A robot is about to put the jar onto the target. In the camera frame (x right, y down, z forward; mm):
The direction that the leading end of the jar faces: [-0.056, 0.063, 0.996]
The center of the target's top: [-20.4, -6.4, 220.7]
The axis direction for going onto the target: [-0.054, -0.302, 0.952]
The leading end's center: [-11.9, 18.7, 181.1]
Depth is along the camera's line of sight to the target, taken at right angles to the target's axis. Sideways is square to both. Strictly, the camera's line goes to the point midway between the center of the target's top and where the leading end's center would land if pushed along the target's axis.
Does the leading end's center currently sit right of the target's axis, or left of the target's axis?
right

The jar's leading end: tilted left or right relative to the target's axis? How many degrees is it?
2 degrees right

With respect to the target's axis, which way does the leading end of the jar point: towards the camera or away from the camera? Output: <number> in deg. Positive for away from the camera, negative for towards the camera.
21

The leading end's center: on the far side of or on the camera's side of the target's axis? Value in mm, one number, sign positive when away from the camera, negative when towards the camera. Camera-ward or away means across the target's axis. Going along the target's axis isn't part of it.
11.4
